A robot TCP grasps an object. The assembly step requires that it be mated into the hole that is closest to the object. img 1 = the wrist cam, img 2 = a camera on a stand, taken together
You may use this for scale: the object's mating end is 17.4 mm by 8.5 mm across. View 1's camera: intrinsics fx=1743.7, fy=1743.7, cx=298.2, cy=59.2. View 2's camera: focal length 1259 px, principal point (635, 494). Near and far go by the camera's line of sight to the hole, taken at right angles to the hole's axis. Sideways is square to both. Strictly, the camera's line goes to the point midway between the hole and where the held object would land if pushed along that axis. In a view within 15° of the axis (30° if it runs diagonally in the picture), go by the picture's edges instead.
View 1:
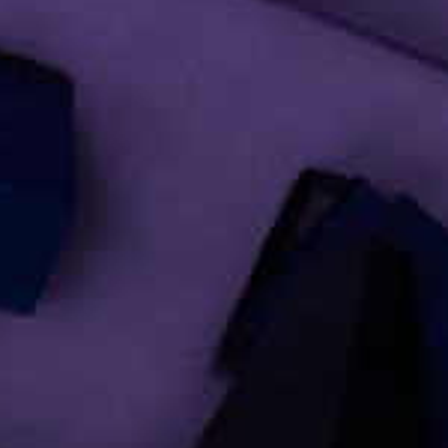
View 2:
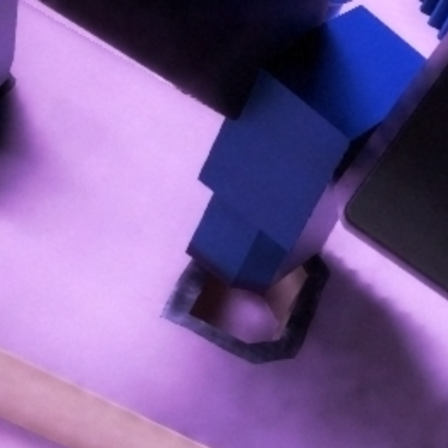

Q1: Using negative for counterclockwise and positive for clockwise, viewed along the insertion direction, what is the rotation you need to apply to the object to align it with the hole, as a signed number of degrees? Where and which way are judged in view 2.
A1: -17°
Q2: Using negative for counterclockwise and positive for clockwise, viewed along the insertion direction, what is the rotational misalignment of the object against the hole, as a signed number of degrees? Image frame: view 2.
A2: +17°
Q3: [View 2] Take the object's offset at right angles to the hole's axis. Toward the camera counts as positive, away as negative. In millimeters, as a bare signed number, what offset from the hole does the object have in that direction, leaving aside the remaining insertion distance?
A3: -3.1
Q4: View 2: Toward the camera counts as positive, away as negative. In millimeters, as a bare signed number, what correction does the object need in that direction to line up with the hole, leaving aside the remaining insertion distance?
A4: 3.1
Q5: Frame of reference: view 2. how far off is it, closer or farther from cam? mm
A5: farther, 3.1 mm
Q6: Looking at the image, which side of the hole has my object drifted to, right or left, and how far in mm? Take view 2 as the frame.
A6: Left, 1.3 mm
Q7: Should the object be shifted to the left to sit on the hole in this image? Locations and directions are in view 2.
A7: No
